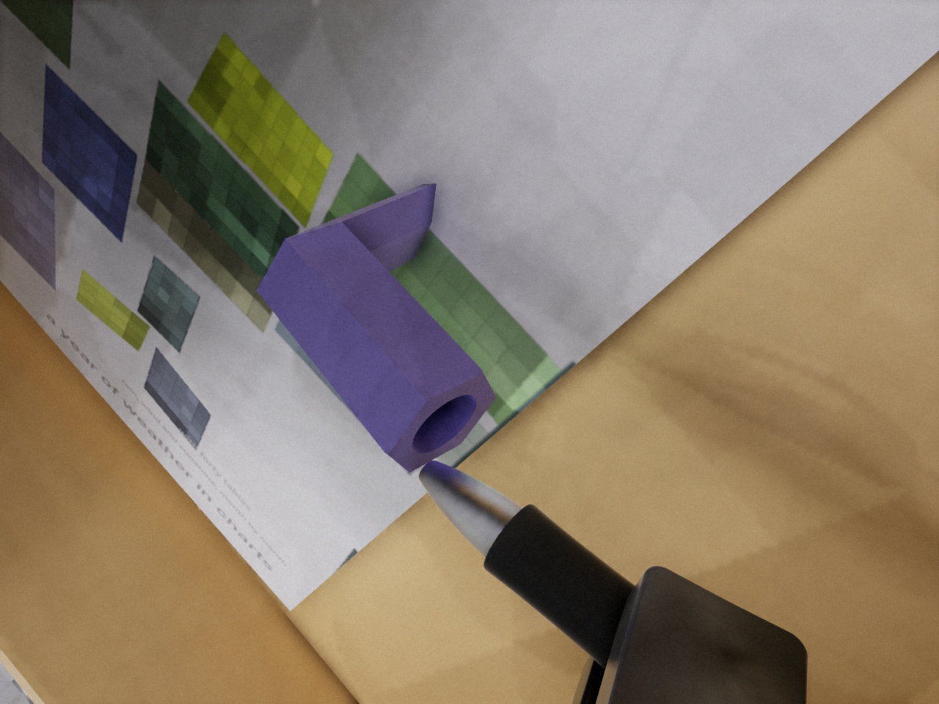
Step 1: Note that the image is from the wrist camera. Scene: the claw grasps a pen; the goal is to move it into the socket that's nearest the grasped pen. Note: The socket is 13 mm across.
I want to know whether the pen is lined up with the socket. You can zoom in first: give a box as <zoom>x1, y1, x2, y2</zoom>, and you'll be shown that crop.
<zoom>250, 304, 650, 704</zoom>
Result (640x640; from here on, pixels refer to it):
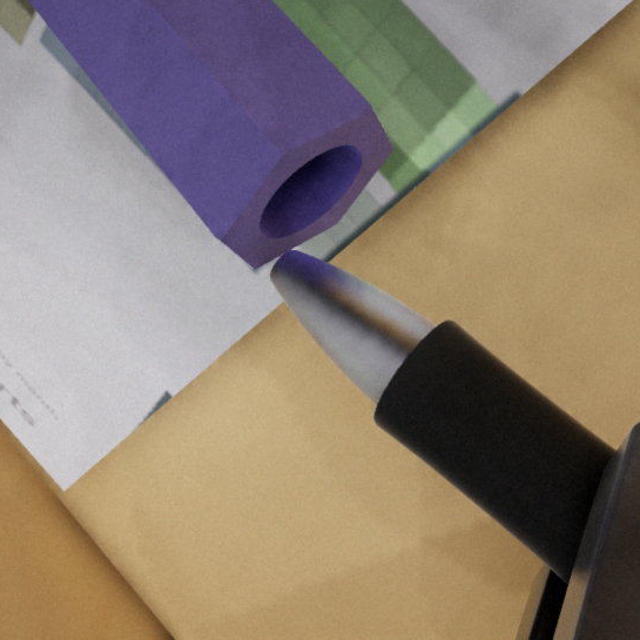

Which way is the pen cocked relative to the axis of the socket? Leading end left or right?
Left

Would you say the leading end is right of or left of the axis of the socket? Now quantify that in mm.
Left, 6.9 mm

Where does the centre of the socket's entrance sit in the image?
(312, 192)

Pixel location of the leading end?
(280, 263)

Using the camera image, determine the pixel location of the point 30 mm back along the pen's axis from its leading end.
(528, 463)

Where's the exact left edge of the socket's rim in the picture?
(262, 235)

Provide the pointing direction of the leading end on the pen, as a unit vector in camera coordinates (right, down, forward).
[-0.75, -0.52, 0.40]

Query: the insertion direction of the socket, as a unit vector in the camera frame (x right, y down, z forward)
[-0.62, -0.65, 0.44]

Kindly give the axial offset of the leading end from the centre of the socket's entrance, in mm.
3.3 mm

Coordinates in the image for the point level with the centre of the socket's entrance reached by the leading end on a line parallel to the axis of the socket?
(261, 239)

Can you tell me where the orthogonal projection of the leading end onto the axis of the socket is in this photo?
(332, 216)

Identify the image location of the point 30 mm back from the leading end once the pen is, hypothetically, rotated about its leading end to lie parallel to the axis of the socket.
(483, 512)
